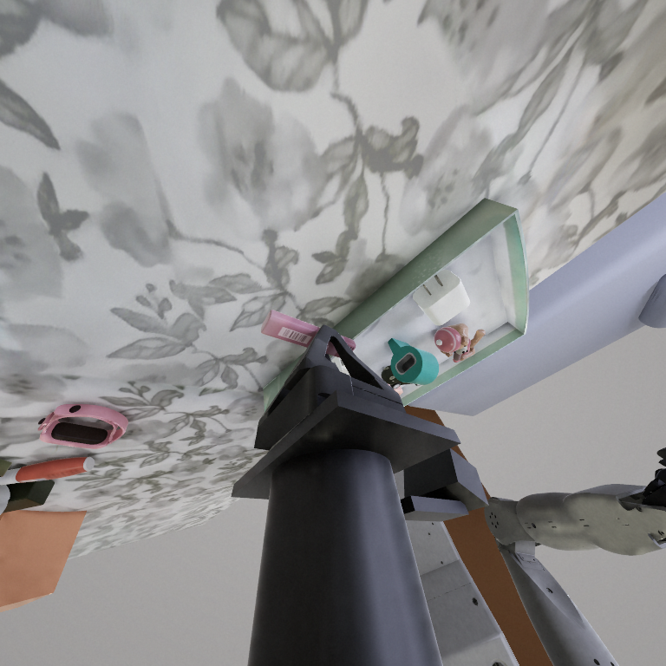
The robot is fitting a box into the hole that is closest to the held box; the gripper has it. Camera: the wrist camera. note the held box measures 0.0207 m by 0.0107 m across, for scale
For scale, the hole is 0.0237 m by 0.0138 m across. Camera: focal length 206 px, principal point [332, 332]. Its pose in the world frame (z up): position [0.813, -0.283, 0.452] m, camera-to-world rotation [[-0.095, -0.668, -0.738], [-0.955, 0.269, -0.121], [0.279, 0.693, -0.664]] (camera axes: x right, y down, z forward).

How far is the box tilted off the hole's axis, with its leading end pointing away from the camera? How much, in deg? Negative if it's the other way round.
-5
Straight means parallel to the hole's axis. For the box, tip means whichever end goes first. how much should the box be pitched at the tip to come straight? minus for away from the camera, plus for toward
-5°
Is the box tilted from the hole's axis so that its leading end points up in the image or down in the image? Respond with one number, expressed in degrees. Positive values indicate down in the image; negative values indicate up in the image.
4
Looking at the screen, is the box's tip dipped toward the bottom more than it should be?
Yes
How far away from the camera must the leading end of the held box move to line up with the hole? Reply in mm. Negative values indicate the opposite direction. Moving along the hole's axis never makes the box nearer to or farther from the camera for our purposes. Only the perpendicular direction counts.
-2.8
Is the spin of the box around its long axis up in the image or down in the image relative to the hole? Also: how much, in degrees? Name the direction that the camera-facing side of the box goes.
down, 2°
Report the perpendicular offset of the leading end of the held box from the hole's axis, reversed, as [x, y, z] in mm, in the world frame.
[1.2, -1.0, 2.3]
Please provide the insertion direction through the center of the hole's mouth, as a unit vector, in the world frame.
[-0.64, -0.76, 0.00]
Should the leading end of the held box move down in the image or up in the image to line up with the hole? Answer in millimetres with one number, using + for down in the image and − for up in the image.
0.3
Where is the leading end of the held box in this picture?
[350, 350]
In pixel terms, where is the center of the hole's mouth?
[405, 363]
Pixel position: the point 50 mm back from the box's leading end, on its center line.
[301, 333]
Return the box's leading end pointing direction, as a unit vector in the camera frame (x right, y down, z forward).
[0.81, 0.31, 0.49]
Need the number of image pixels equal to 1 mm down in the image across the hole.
0.9
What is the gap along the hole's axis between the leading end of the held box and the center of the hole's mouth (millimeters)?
82.4 mm
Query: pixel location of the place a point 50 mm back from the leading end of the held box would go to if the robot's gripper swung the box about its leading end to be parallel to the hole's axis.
[302, 338]
